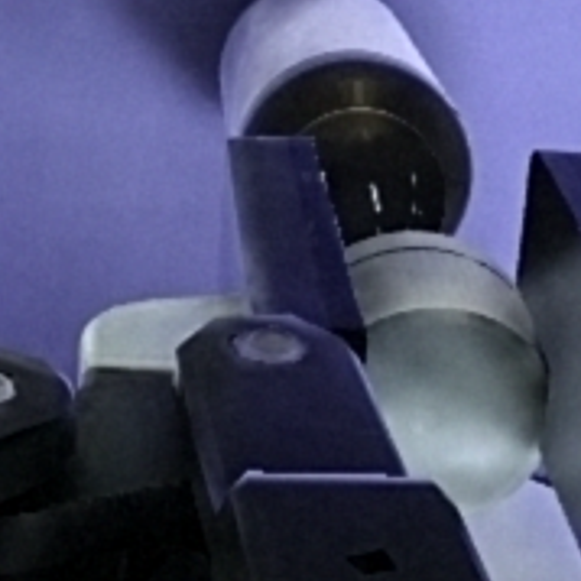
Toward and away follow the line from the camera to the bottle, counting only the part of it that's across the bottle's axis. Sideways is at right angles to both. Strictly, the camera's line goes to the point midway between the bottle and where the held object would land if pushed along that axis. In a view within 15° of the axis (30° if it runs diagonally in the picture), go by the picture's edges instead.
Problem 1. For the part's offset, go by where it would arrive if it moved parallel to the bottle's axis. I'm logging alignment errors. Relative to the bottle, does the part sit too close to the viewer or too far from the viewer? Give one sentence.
It sits too far from the viewer.
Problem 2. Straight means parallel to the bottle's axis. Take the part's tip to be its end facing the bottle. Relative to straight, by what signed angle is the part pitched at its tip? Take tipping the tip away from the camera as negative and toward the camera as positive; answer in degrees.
+10.7°
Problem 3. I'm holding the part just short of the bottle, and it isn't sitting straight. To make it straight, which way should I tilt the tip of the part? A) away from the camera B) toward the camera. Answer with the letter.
A
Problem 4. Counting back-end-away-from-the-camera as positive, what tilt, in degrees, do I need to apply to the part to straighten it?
-10.7 degrees
